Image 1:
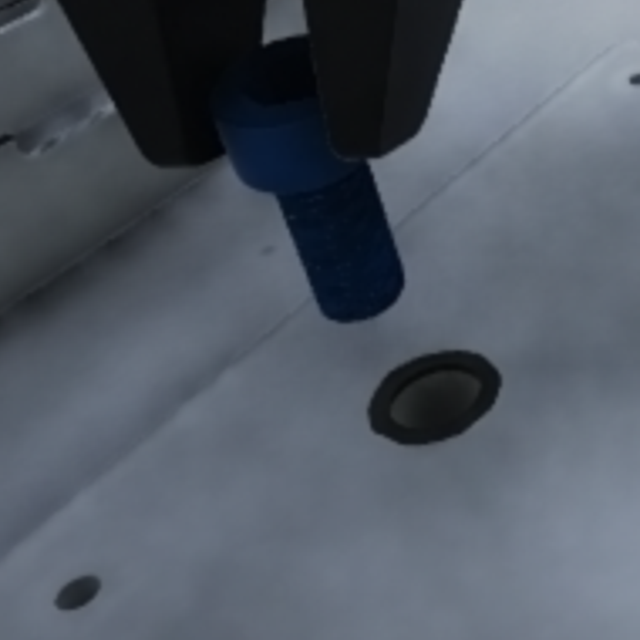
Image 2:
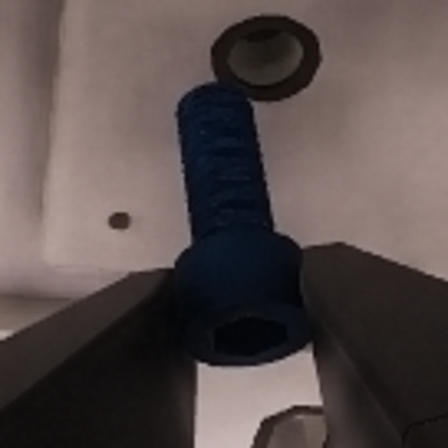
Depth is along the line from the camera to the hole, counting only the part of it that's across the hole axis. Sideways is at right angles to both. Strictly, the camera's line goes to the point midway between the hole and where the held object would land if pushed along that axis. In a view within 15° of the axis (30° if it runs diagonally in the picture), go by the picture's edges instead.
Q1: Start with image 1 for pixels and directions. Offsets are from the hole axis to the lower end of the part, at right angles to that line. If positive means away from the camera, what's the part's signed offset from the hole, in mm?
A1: +6 mm

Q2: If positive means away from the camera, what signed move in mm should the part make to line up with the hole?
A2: -6 mm

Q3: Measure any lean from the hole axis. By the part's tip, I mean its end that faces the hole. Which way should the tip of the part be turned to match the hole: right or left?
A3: Left

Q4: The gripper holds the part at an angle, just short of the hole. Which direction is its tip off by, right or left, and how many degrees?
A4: Right, 4 degrees

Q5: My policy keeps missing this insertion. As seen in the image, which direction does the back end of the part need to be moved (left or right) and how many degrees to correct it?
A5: Right, 4 degrees

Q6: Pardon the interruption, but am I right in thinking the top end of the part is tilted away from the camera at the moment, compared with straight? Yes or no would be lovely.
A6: No

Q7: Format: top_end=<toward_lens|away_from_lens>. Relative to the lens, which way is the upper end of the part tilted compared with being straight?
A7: top_end=toward_lens

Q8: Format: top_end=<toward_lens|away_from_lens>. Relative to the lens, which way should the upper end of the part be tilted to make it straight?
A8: top_end=away_from_lens

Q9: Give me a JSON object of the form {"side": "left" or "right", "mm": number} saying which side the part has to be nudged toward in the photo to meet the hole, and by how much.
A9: {"side": "right", "mm": 4}

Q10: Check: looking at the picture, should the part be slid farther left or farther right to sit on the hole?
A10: Farther right

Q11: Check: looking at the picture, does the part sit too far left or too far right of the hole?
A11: Too far left
